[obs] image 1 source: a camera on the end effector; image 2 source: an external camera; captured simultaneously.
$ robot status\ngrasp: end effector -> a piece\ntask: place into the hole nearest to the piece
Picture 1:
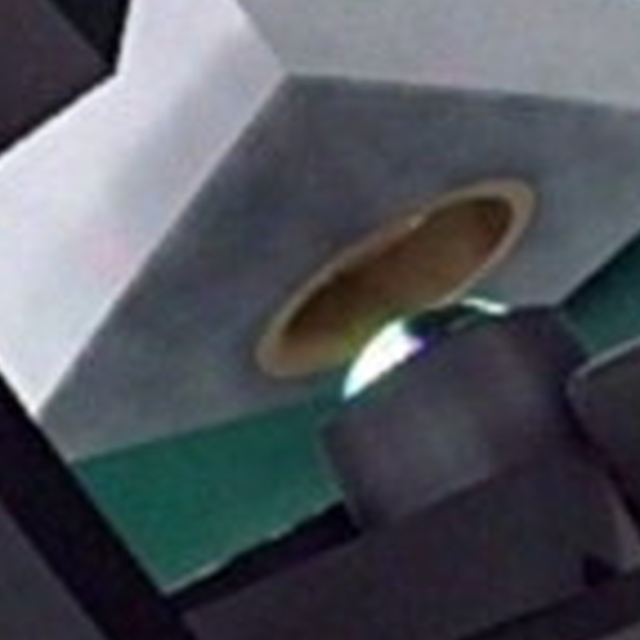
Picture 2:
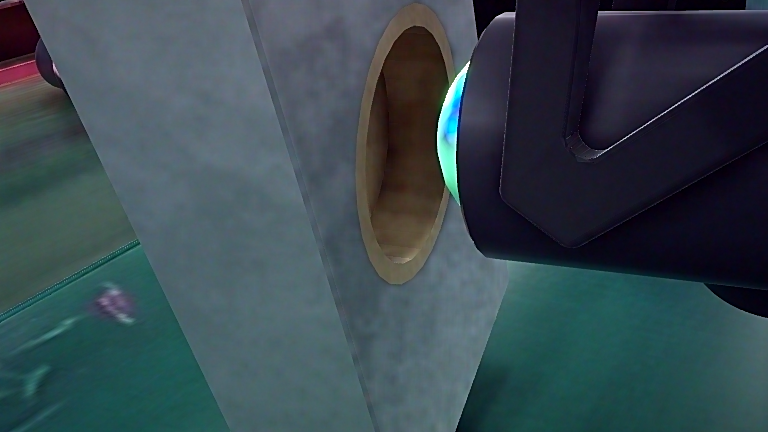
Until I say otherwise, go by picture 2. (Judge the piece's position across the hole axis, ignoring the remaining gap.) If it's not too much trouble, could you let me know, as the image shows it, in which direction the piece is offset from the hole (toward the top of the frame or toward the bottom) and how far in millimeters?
Toward the top of the frame, 3 mm

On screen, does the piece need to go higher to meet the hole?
No

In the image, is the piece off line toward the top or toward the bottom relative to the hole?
Toward the top

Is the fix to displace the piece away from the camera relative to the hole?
Yes

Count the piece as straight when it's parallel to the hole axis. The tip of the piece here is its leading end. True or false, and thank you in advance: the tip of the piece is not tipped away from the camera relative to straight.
False
